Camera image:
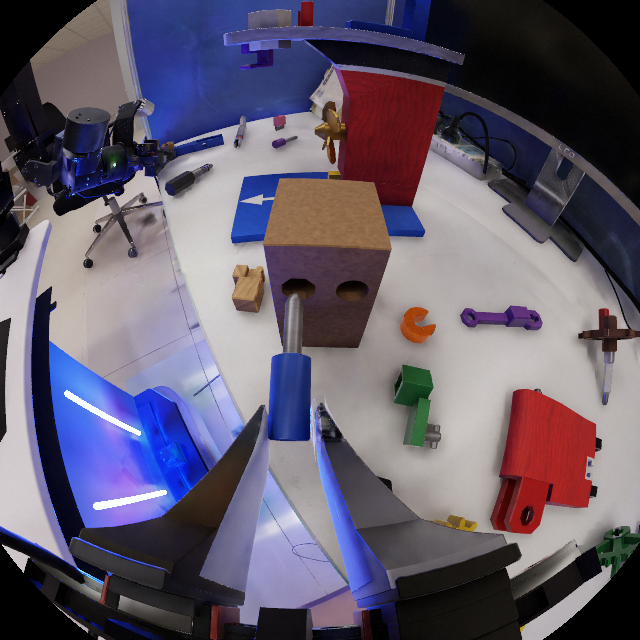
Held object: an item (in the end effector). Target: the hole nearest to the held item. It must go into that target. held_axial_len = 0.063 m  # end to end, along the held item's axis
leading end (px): [294, 295]
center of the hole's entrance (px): [298, 289]
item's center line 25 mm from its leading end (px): [292, 348]
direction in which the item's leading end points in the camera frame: [0.00, -0.91, 0.42]
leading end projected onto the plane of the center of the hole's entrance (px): [296, 277]

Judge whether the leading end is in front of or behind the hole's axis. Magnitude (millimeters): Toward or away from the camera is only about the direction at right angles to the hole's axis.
in front, 9.3 mm

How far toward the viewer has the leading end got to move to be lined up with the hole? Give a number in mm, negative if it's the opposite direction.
-9.3

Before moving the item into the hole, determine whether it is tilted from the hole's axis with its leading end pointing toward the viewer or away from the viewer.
toward

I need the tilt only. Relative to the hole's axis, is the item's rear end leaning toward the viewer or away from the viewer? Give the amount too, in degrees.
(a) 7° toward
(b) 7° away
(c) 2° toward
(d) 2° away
b

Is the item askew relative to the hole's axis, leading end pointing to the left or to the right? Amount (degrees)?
left, 1°

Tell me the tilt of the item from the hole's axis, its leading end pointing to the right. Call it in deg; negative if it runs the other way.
-1

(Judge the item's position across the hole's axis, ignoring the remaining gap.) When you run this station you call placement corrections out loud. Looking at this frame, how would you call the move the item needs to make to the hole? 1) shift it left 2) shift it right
2

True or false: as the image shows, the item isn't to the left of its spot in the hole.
False
